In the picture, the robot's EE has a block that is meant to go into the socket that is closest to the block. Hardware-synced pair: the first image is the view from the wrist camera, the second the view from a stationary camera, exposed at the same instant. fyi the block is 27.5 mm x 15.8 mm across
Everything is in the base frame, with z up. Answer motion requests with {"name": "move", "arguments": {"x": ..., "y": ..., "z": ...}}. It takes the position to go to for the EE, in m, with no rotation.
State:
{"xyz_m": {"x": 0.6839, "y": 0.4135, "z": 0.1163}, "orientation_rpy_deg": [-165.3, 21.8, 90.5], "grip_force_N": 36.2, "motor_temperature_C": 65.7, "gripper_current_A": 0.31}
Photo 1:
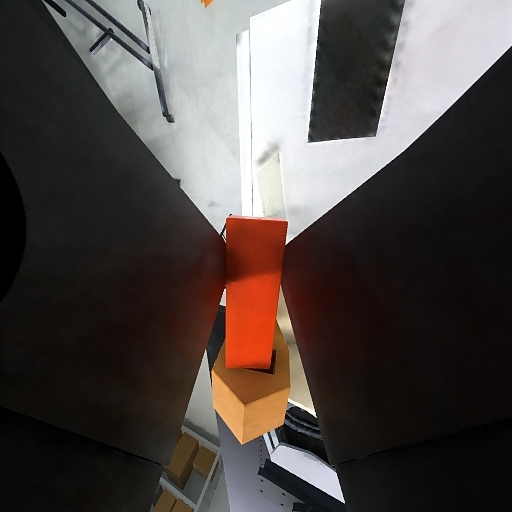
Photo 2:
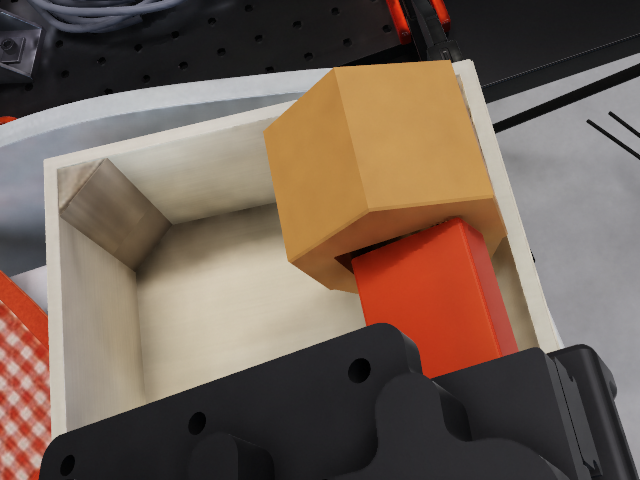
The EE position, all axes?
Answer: {"x": 0.6839, "y": 0.4135, "z": 0.1163}
